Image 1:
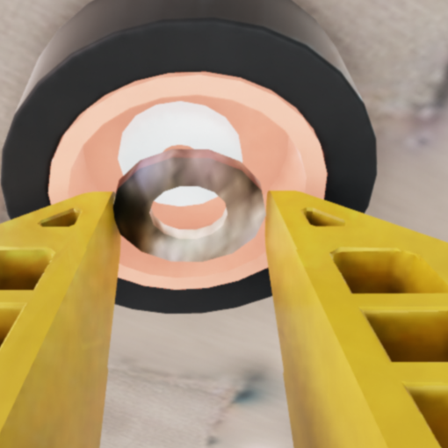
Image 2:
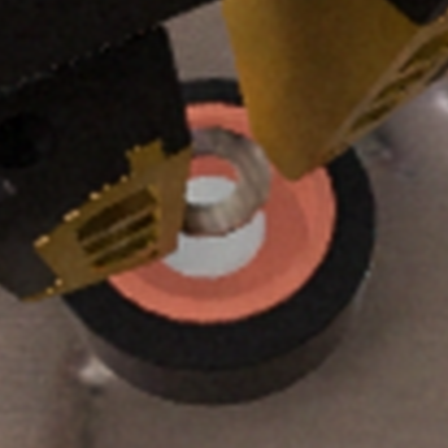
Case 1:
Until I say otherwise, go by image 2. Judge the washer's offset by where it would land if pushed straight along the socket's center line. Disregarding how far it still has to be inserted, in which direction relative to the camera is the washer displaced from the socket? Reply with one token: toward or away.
away
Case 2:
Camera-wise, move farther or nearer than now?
Nearer
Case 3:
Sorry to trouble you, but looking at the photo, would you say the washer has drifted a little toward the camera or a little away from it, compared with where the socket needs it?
away
